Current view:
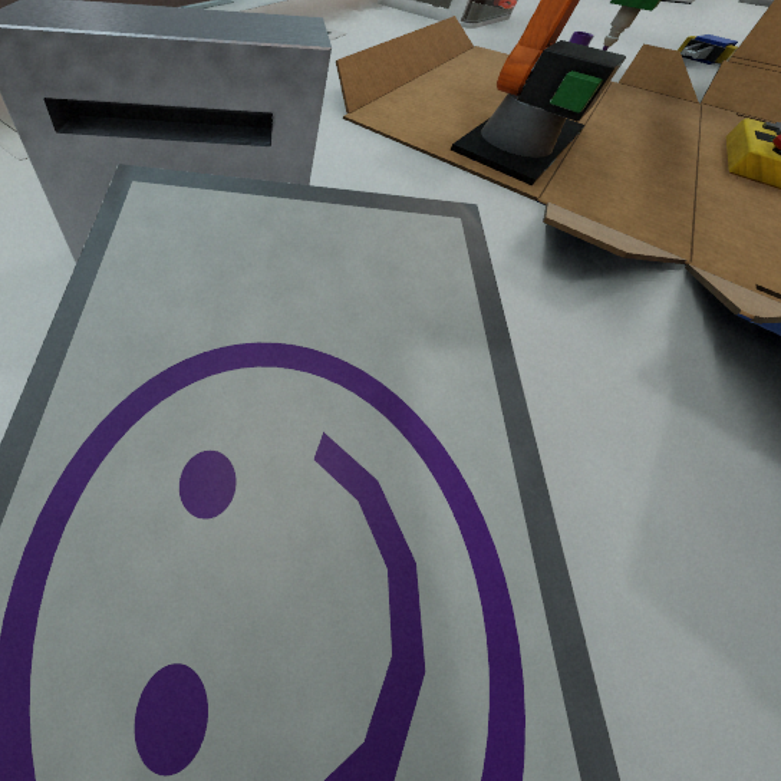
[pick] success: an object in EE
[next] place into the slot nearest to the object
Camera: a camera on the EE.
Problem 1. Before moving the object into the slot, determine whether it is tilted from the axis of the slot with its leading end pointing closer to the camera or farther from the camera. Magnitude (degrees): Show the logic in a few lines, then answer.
If it were straight, the object would be seen about 38° from end-on
It's seen about 53° from end-on
Its back end leans 53 - 38 = 15° farther from the camera, so its leading end points closer to the camera
Answer: 15° closer
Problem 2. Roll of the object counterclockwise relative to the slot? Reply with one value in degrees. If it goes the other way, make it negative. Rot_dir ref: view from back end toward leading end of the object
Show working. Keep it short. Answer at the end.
Across its leading end, its midline runs from (124, 178) to (465, 216)
Matched to the slot, that would run from (125, 179) to (467, 215)
So it's rolled about 1° clockwise
Answer: -1
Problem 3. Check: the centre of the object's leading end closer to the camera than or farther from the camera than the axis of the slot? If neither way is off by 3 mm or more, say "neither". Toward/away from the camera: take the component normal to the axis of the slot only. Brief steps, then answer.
Leading end at (294, 197), slot at (161, 123)
Gap along the axis ≈ 44.6 mm
Pushed straight in, it lands at (290, 92)
Its miss has a component of 68.4 px closer to the camera
Scale that way ≈ 3.43 px/mm
Offset = 68.4 / 3.43 = 19.9 mm
Answer: closer
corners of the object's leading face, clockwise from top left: (117, 162), (478, 203), (454, 228), (130, 192)
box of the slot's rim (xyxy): [42, 97, 273, 146]
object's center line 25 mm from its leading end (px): (283, 340)
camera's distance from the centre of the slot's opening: 11.3 cm
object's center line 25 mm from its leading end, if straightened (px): (299, 320)
